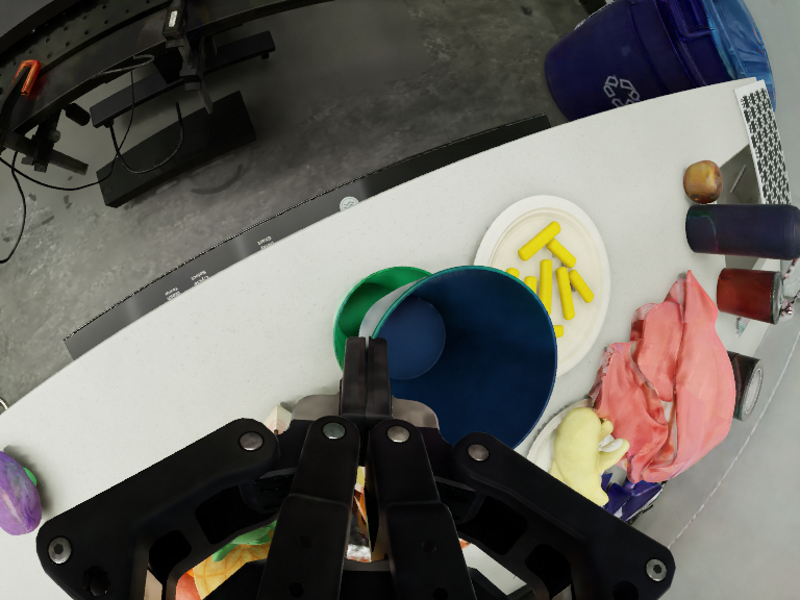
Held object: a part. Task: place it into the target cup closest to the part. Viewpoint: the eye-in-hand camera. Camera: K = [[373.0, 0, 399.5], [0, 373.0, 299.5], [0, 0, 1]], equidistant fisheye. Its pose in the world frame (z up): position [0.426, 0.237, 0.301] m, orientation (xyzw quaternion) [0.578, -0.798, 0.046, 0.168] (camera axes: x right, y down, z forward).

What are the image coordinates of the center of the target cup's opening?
(402, 336)

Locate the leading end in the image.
(404, 337)

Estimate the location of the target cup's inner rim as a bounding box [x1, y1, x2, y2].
[336, 269, 461, 398]

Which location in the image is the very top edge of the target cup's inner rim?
(402, 268)

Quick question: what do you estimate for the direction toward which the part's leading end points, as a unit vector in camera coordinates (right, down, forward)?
[-0.28, -0.08, 0.96]

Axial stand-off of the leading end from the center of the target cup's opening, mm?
4 mm

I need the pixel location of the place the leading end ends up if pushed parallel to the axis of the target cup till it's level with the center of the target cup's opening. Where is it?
(401, 335)

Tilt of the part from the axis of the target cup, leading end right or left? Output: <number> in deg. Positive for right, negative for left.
+2.4

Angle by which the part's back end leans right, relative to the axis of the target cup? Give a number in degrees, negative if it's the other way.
-2.4

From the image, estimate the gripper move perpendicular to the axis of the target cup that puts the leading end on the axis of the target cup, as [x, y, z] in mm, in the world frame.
[-0.1, -0.3, 0.0]

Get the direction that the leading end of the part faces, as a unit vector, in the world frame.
[-0.05, -0.03, -1.00]

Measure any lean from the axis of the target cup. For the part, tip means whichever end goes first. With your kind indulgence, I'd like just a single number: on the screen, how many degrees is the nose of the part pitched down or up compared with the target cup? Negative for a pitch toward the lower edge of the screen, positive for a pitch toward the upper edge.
-2.4°

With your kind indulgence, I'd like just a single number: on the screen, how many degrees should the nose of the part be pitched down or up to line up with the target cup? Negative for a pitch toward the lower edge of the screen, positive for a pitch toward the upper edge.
+2.4°
